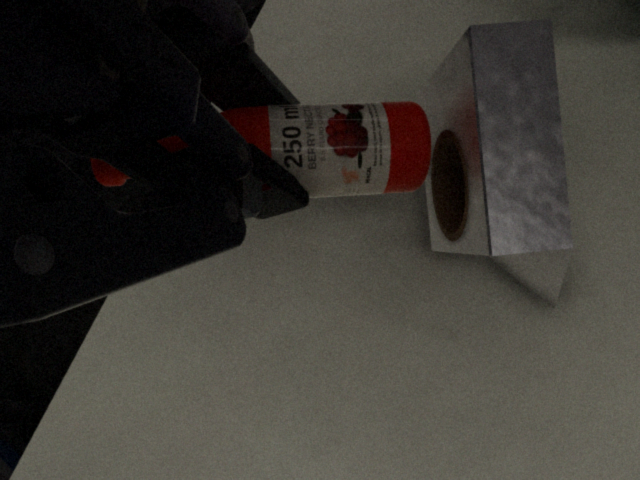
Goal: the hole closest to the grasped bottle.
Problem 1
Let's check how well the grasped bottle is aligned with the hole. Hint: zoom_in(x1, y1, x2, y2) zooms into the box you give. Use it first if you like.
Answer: zoom_in(240, 0, 570, 330)
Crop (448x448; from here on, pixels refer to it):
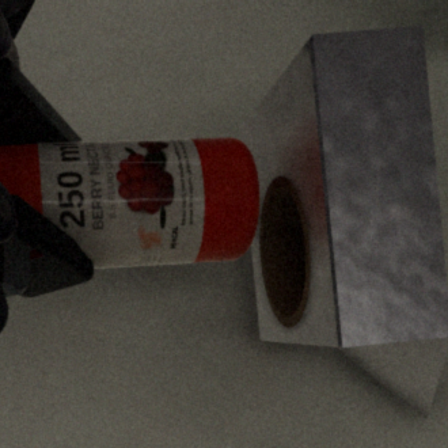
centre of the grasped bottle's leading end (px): (242, 199)
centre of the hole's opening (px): (282, 252)
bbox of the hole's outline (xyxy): [262, 187, 305, 316]
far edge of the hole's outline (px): (262, 252)
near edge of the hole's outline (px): (305, 254)
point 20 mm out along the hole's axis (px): (206, 260)
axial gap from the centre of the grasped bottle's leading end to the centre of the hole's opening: 8 mm
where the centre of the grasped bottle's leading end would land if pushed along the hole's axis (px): (272, 196)
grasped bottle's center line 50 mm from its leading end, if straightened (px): (53, 216)
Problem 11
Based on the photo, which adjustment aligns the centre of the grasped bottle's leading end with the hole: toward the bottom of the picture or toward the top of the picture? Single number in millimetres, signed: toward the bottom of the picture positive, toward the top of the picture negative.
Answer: 15
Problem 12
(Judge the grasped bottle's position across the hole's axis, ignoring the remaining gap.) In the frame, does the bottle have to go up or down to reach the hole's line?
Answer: It has to go down in the frame.
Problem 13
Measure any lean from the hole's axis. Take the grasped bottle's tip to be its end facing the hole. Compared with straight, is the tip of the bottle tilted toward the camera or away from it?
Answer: The tip is tilted 5° away from the camera.
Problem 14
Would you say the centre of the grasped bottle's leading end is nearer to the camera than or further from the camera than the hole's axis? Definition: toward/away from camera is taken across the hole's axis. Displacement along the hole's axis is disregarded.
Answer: further
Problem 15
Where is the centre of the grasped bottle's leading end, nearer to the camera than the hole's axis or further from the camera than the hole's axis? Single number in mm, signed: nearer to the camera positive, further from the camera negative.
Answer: -5
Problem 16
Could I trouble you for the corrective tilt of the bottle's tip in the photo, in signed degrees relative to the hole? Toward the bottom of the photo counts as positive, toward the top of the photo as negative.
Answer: -2°
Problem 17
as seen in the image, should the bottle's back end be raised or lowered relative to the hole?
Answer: it should be lowered.
